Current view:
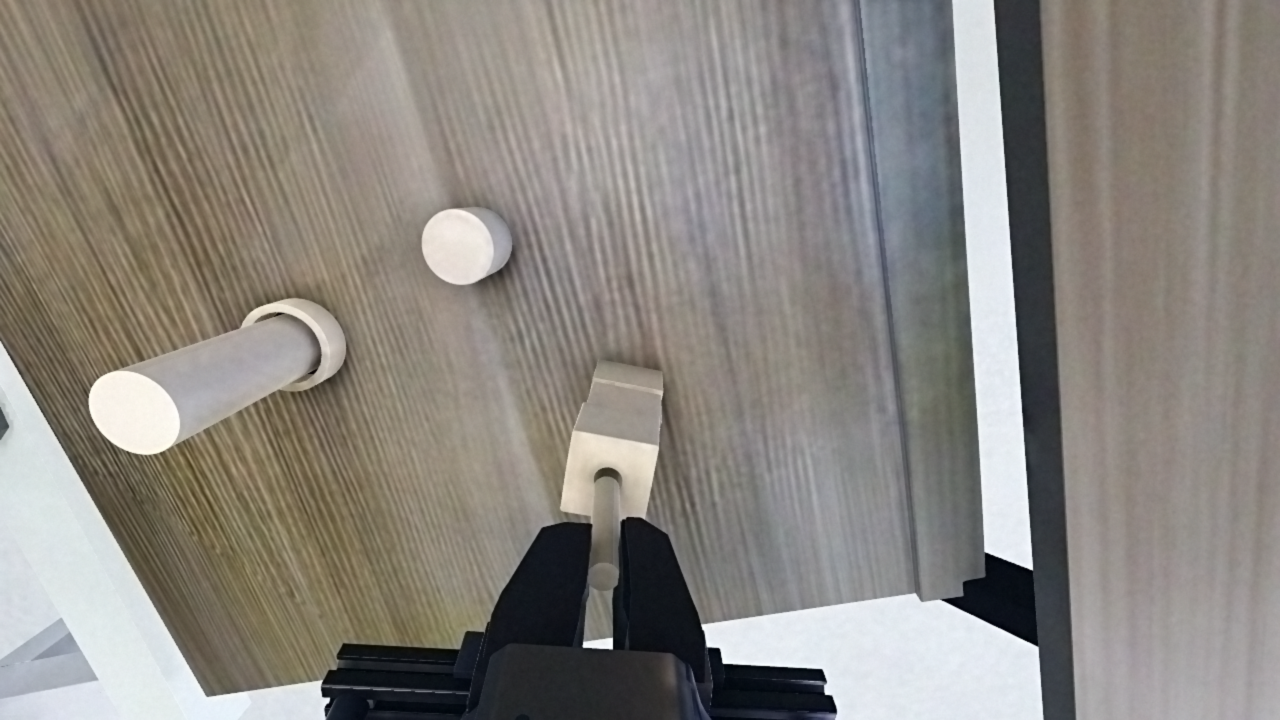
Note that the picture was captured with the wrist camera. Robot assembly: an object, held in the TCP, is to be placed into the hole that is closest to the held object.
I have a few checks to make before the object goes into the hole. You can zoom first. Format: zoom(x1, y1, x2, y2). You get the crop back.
zoom(550, 450, 660, 560)
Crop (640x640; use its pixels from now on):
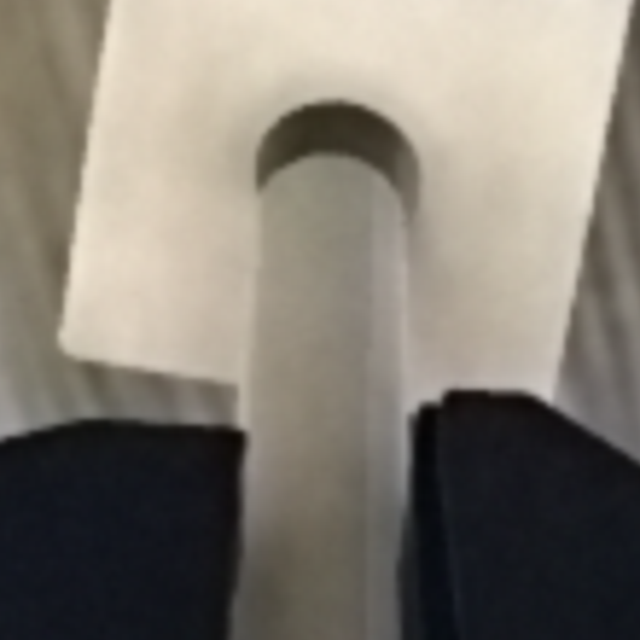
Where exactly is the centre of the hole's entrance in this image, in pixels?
[337, 177]
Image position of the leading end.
[328, 219]
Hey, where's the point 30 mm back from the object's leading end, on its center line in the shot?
[318, 522]
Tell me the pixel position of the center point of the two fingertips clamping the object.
[313, 597]
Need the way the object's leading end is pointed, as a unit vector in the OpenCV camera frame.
[-0.04, -0.27, 0.96]
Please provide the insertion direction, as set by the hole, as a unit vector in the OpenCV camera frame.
[0.03, -0.29, 0.96]
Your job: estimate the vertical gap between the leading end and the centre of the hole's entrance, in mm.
1 mm
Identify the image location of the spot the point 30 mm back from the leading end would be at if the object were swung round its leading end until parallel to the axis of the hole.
[275, 535]
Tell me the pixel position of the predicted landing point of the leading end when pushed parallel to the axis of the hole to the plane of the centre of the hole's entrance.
[329, 208]
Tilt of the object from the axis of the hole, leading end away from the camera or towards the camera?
away
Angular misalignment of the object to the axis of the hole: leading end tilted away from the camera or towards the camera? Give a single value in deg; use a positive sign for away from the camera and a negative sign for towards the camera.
2
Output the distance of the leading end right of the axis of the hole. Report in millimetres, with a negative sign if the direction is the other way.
0
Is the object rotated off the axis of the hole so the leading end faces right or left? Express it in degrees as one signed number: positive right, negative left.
-4
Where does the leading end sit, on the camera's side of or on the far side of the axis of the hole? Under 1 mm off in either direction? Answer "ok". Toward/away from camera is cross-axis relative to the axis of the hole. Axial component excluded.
far side
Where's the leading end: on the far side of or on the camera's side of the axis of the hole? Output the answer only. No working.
far side
